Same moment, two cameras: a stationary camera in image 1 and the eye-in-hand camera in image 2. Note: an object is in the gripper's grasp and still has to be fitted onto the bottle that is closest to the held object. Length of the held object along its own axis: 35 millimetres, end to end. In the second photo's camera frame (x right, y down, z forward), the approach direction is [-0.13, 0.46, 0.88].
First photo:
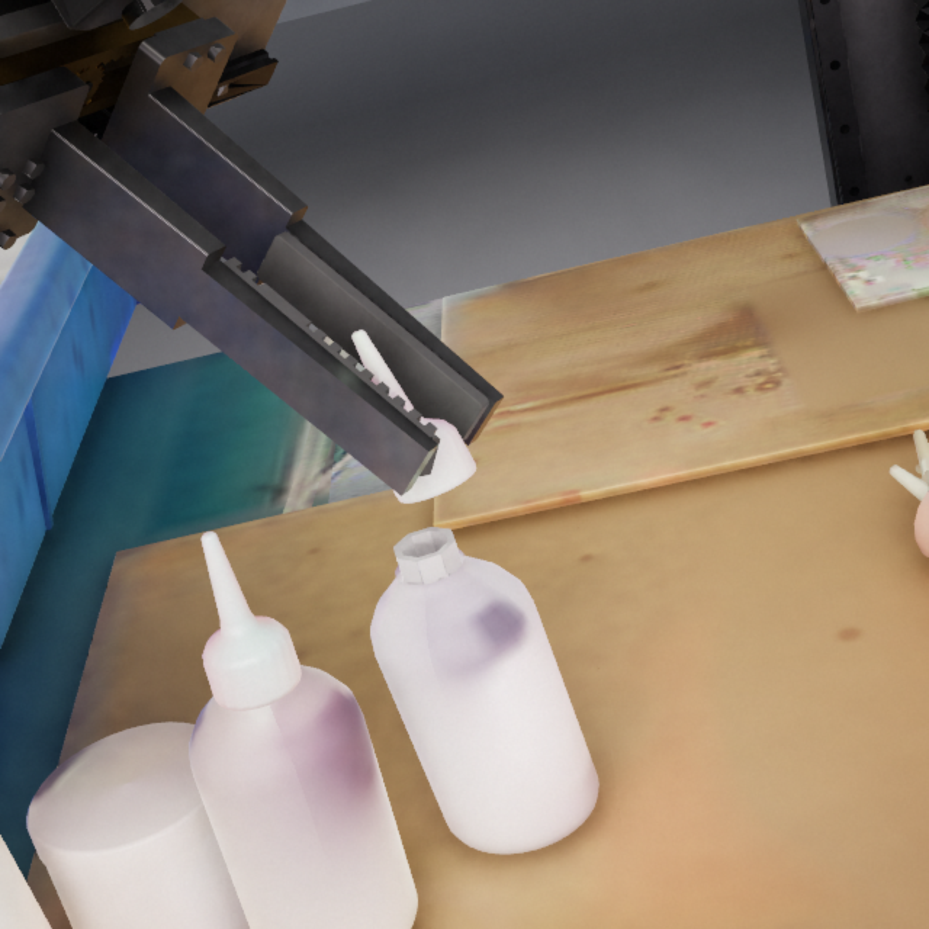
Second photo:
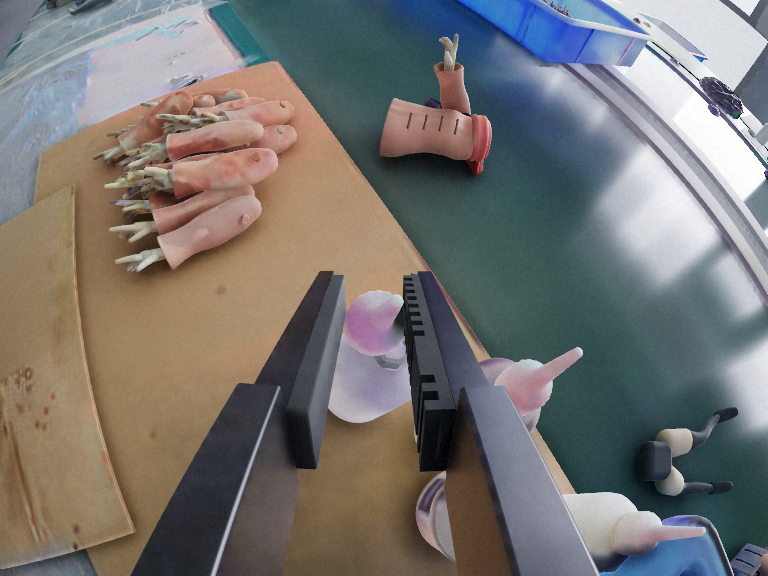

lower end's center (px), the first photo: (439, 486)
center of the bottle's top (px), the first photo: (424, 543)
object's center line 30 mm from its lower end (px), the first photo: (370, 353)
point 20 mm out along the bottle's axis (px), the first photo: (398, 453)
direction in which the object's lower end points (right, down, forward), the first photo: [0.43, 0.85, 0.31]
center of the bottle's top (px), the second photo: (394, 343)
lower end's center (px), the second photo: (372, 326)
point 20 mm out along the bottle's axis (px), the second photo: (407, 317)
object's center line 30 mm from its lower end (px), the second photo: (390, 305)
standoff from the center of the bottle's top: 8.7 mm
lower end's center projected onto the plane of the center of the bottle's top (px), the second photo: (369, 337)
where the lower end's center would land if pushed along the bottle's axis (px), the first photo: (450, 524)
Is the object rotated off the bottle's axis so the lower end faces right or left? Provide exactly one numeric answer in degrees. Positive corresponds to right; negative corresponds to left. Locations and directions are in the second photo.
-5
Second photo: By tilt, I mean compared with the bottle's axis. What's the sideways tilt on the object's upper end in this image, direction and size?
Right, 5°
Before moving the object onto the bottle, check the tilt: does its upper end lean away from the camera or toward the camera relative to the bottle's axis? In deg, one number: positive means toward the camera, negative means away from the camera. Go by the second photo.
+13
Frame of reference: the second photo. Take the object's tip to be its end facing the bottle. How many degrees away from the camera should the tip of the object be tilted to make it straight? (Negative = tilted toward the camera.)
-13°
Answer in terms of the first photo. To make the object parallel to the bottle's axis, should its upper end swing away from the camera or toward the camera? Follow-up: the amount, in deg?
toward, 8°
